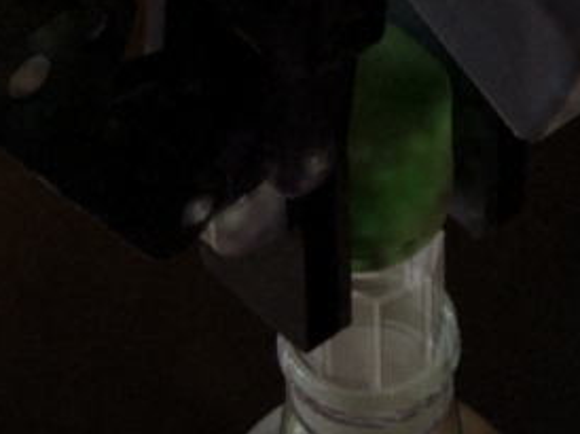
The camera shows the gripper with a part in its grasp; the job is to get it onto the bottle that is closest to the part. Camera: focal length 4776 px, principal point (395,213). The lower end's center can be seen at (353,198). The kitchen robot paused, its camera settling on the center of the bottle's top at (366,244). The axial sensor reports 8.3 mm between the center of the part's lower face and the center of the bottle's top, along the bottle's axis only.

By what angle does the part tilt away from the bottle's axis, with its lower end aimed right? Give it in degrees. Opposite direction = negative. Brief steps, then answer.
Lower end at (353,198)
20 mm back along its center line: (352,101)
If it were straight, that would be at (351,100)
The difference has a component of 1.5 px right
At about 7.86 px/mm, that's 1.5 / 7.86 = 0.2 mm
Its rear end leans asin(0.2 / 20) = 1° that way, so its lower end points left
So: -1
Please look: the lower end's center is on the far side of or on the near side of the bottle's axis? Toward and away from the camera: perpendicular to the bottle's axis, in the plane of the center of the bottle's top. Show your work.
Lower end at (353,198), bottle at (366,244)
Gap along the axis ≈ 8.3 mm
Pushed straight on, it lands at (355,237)
Its miss has a component of 7.2 px to the far side
Scale that way ≈ 5.98 px/mm
Offset = 7.2 / 5.98 = 1.2 mm
So: Far side
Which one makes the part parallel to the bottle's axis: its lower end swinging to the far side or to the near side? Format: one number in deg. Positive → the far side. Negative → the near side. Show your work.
Lower end at (353,198)
20 mm back along its center line: (352,101)
If it were straight, that would be at (351,100)
The difference has a component of 1.3 px to the near side
At about 6.06 px/mm, that's 1.3 / 6.06 = 0.2 mm
Its rear end leans asin(0.2 / 20) = 1° that way, so its lower end points to the far side
So: -1
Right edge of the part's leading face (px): (449,196)
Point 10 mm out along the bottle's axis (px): (365,196)
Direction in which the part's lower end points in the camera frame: [0.00, 0.61, 0.79]
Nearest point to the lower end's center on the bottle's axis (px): (365,205)
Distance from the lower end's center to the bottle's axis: 1.9 mm
